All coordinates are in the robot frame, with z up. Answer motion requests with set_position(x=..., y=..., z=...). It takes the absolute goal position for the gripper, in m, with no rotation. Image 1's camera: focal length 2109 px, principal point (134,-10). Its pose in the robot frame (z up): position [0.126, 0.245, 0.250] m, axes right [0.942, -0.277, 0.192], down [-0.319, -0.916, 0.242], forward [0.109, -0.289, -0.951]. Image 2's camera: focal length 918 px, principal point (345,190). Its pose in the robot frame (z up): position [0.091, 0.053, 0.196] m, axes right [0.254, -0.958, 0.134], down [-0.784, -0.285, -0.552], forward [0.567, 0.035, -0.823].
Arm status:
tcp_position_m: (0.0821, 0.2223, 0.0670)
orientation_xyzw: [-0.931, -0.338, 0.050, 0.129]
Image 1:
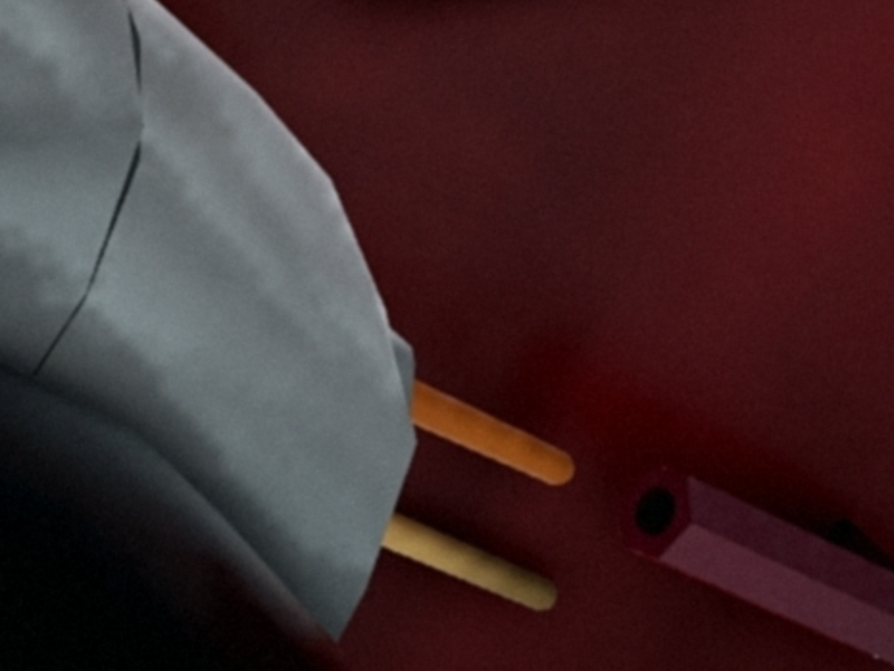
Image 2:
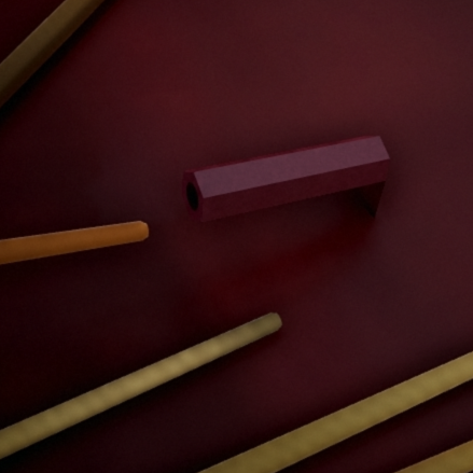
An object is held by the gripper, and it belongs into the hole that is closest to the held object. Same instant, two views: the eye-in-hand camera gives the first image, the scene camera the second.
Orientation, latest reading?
[-0.931, -0.338, 0.050, 0.129]

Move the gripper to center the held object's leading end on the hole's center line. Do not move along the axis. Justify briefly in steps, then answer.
Now at (0.0821, 0.2223, 0.0670)
Move by (0.0022, 0.0003, 0.0062)
x: 0.0821 + 0.0022 = 0.0843
y: 0.2223 + 0.0003 = 0.2226
z: 0.0670 + 0.0062 = 0.0732
Final answer: set_position(x=0.0843, y=0.2226, z=0.0732)
